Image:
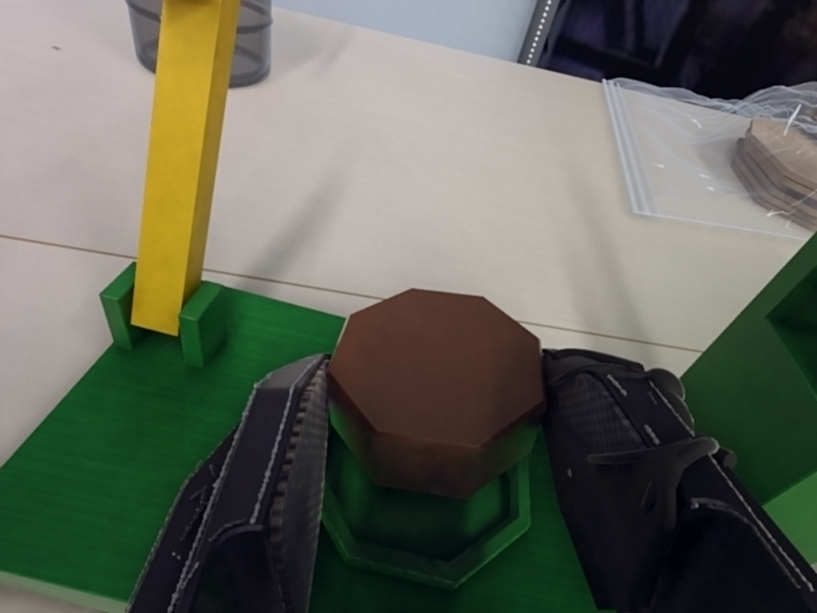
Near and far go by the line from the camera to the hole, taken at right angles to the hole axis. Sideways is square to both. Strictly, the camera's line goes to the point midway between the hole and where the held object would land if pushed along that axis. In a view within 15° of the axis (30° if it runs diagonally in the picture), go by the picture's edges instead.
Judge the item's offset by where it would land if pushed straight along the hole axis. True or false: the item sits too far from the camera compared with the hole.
True
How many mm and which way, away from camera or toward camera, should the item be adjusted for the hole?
5 mm toward the camera.
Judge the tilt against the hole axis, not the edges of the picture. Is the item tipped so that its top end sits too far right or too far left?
left
